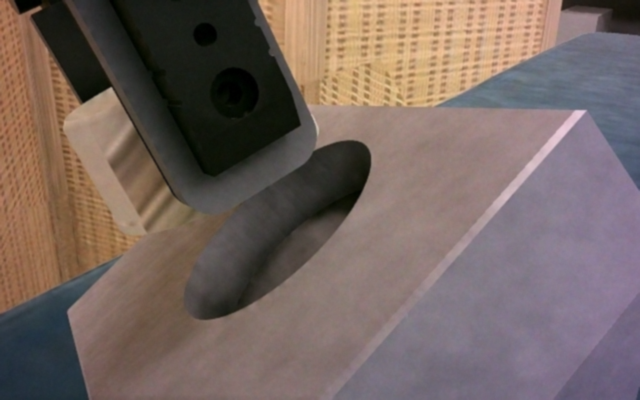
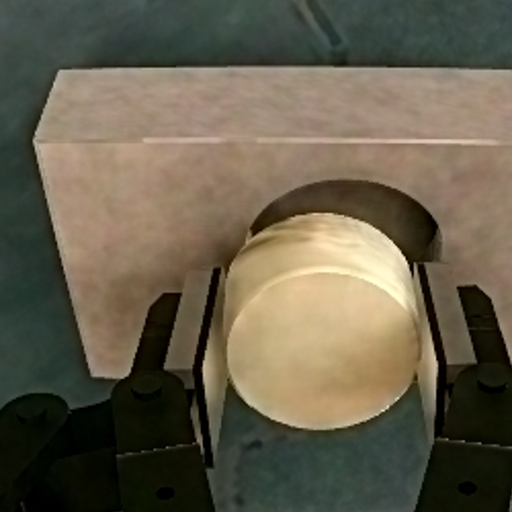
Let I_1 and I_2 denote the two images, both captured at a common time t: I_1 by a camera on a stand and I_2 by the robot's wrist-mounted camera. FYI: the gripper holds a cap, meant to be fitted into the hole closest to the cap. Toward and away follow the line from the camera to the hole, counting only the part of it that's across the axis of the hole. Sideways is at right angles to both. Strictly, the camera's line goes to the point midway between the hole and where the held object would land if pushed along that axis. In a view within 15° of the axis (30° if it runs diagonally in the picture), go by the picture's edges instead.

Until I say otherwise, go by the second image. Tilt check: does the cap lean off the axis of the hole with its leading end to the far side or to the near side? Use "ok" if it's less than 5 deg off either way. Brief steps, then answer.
Leading end at (319, 298)
20 mm back along its center line: (322, 355)
If it were straight, that would be at (318, 375)
The difference has a component of 17.4 px to the near side
At about 3.38 px/mm, that's 17.4 / 3.38 = 5.1 mm
Its tail end leans asin(5.1 / 20) = 15° that way, so its leading end points to the far side
Answer: Far side

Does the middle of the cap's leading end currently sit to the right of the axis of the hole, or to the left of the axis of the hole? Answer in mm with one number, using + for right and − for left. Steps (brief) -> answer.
Leading end at (319, 298), hole at (344, 256)
Gap along the axis ≈ 12.1 mm
Pushed straight in, it lands at (319, 256)
Its miss has a component of 24.8 px left
Scale that way ≈ 4.74 px/mm
Offset = 24.8 / 4.74 = 5.2 mm
Answer: -5.2

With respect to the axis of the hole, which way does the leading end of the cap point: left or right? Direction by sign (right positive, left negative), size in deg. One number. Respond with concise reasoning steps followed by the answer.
Leading end at (319, 298)
20 mm back along its center line: (322, 355)
If it were straight, that would be at (318, 375)
The difference has a component of 4.8 px right
At about 5.34 px/mm, that's 4.8 / 5.34 = 0.9 mm
Its tail end leans asin(0.9 / 20) = 3° that way, so its leading end points left
Answer: -3
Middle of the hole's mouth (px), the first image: (273, 224)
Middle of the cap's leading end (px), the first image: (218, 173)
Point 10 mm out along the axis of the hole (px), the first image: (235, 184)
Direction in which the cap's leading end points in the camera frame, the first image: [0.41, 0.85, 0.34]
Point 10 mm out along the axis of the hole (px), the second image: (344, 290)
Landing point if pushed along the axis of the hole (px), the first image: (263, 220)

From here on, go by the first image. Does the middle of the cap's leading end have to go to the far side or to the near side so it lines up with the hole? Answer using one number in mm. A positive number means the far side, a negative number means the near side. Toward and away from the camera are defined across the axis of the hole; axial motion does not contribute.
-5.2

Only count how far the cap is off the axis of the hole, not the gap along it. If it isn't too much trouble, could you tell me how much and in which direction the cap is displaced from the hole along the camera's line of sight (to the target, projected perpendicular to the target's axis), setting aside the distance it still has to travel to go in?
5.2 mm away from the camera
